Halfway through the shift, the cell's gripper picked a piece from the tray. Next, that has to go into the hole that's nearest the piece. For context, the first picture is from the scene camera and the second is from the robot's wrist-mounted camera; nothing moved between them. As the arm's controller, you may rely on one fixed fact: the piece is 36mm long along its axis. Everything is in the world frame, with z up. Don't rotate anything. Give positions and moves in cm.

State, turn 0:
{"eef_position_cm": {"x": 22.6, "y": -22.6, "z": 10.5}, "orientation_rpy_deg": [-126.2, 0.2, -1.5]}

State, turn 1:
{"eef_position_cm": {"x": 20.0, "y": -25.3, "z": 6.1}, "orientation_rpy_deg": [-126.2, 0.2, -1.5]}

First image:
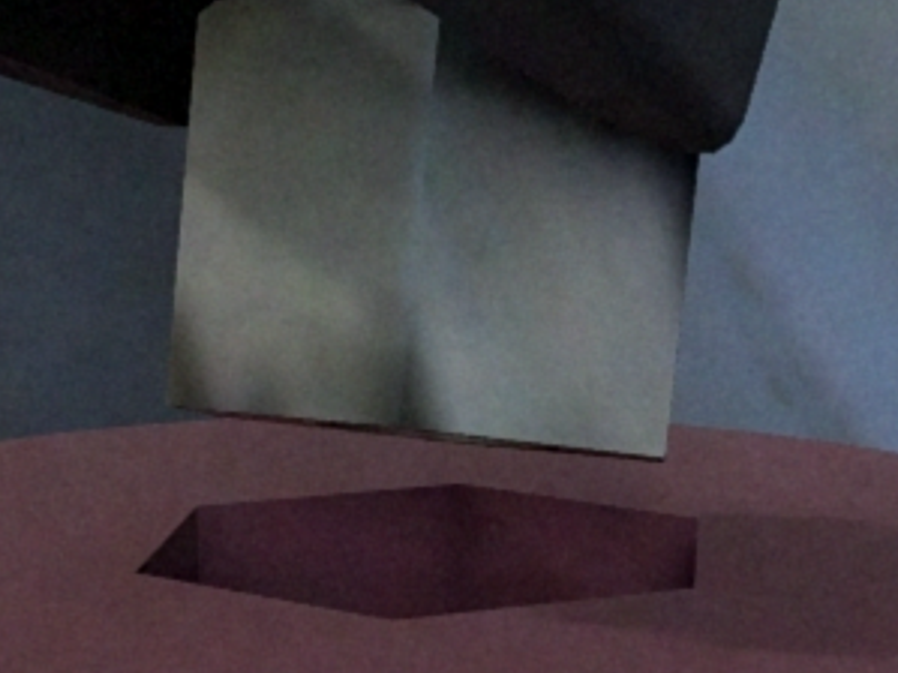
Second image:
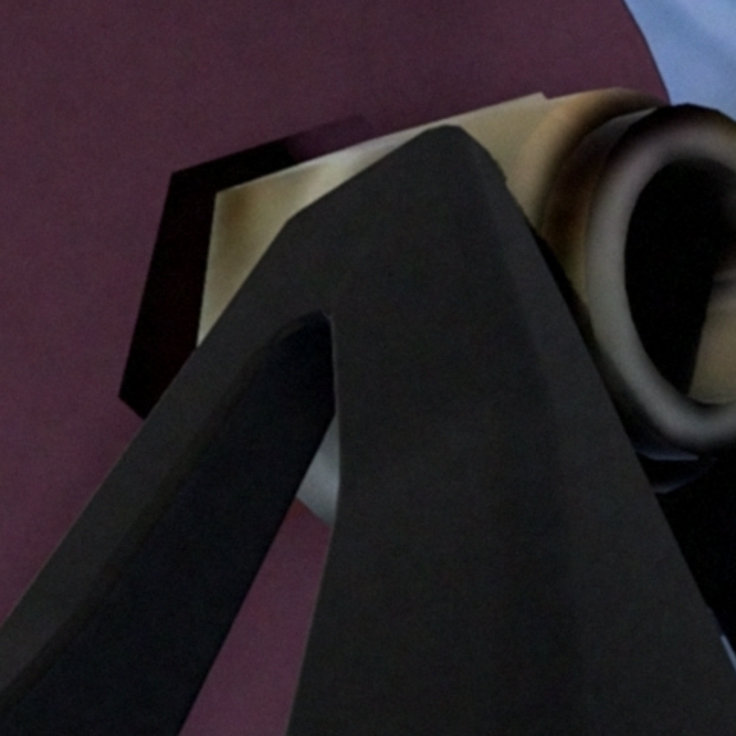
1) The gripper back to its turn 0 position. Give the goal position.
{"x": 22.6, "y": -22.6, "z": 10.5}
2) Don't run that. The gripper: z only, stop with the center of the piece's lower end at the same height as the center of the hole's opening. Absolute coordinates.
{"x": 20.0, "y": -25.3, "z": 5.5}
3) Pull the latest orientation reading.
[-126.2, 0.2, -1.5]
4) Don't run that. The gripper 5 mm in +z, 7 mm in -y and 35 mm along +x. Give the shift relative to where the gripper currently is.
{"x": 3.5, "y": -0.7, "z": 0.5}
